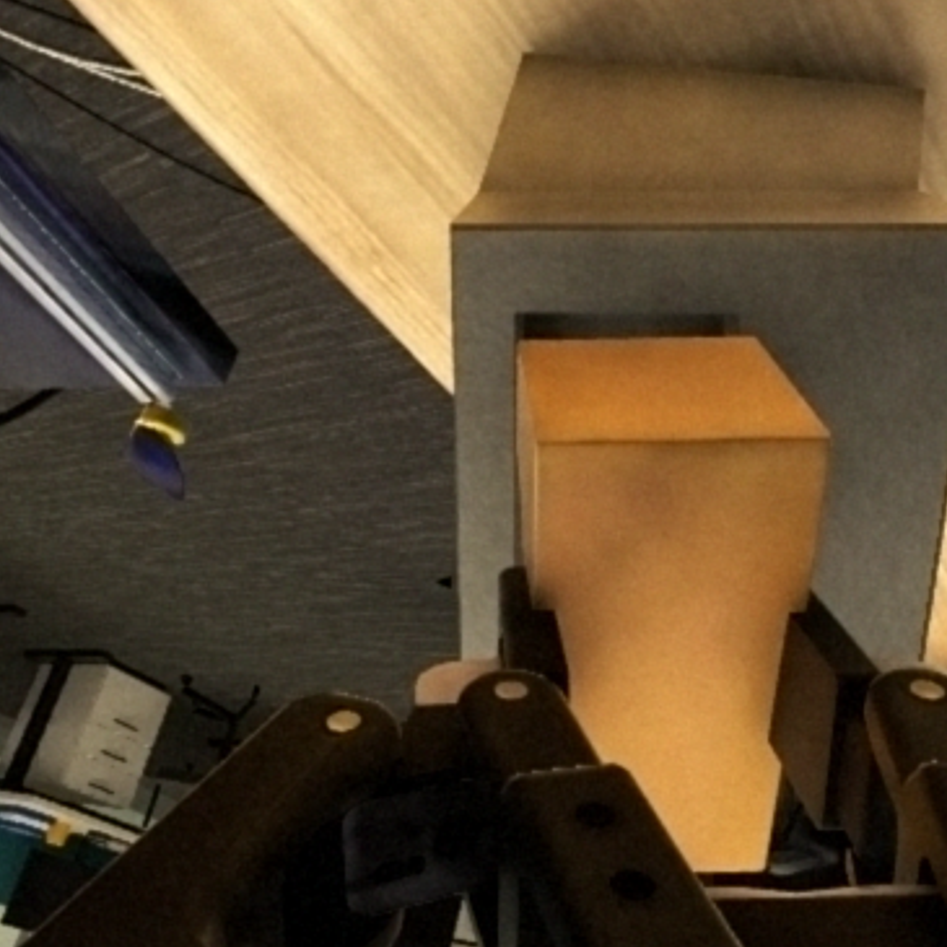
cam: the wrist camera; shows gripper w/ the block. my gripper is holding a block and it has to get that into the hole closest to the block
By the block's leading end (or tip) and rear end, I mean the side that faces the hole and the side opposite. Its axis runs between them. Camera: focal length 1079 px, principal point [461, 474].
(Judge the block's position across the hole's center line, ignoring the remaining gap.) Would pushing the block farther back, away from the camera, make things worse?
No

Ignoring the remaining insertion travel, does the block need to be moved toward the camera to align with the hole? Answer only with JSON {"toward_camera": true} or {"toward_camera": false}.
{"toward_camera": false}

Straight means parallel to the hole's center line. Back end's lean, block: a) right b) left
a

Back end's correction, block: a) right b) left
b

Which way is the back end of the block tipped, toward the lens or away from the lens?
Away from the lens

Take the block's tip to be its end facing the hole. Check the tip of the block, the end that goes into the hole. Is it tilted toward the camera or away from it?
Toward the camera

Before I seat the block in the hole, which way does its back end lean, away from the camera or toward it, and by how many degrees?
Away from the camera, by 6 degrees.
